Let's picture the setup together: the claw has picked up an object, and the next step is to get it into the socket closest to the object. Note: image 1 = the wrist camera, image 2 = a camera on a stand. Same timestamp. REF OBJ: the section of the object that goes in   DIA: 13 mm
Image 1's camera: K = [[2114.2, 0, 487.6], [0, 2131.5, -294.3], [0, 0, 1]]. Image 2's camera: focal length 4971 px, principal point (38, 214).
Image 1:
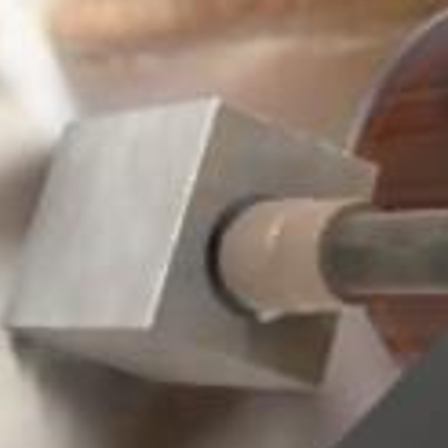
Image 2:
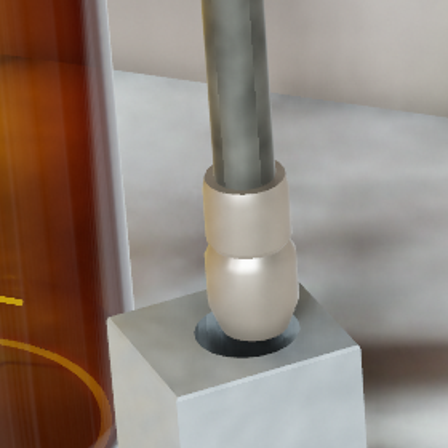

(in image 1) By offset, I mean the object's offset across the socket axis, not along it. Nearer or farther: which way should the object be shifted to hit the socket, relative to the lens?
Farther
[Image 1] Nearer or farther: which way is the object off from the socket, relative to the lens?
Nearer
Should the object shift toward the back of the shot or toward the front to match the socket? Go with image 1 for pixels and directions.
Toward the back
